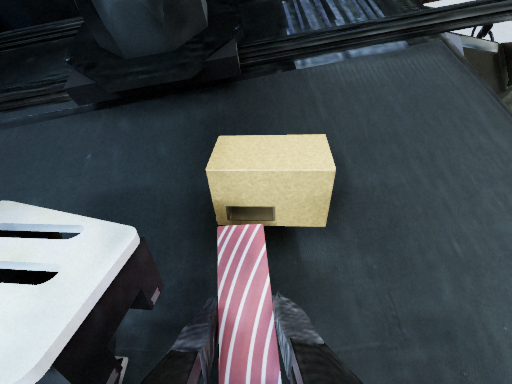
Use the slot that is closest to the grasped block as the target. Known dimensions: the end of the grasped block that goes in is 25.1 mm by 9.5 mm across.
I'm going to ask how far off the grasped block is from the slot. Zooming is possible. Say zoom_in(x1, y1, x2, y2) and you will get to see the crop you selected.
zoom_in(140, 94, 430, 384)
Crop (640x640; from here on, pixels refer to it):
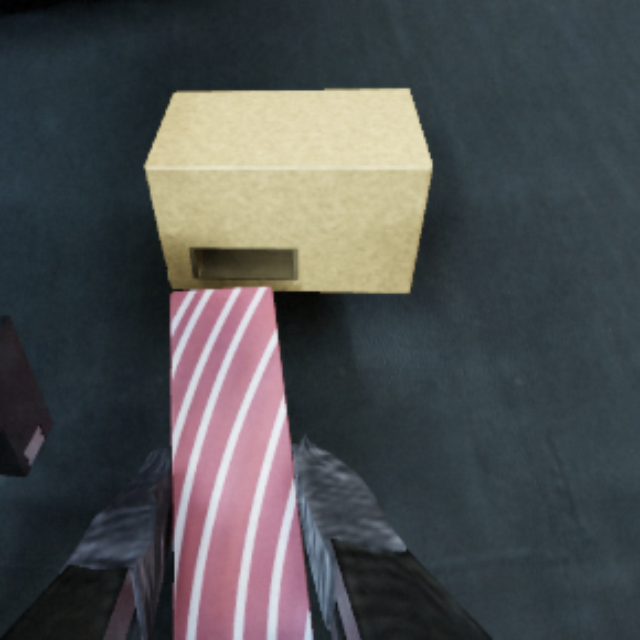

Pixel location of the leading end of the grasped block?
[221, 295]

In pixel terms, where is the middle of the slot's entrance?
[244, 264]

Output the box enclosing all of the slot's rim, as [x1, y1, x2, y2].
[194, 248, 293, 278]

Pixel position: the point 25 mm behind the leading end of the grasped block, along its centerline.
[228, 394]

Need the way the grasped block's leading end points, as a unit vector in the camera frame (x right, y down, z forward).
[-0.09, -0.81, 0.57]

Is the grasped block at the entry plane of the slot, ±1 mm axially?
No

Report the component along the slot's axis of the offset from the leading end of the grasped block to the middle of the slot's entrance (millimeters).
13.2 mm

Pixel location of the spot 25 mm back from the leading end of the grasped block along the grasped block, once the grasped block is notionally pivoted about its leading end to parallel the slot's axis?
[208, 381]

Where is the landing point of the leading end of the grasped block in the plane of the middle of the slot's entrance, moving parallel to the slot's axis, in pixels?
[227, 259]

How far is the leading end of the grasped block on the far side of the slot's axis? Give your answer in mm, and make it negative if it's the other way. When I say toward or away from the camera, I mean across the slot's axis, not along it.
-0.8

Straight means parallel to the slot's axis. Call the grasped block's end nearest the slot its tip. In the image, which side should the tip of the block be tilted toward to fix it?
Right

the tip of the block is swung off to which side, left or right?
left

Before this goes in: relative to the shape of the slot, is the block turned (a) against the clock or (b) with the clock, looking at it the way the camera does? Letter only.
b

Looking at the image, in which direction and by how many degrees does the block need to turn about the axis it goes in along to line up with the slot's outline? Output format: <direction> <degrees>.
counterclockwise 4

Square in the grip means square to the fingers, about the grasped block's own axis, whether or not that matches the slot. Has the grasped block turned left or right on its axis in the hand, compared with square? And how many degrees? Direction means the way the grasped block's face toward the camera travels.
Right, 3°

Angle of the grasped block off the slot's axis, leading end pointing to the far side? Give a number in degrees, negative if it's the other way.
-14

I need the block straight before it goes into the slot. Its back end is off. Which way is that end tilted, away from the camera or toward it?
Away from the camera.

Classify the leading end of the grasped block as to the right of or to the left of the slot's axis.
Left
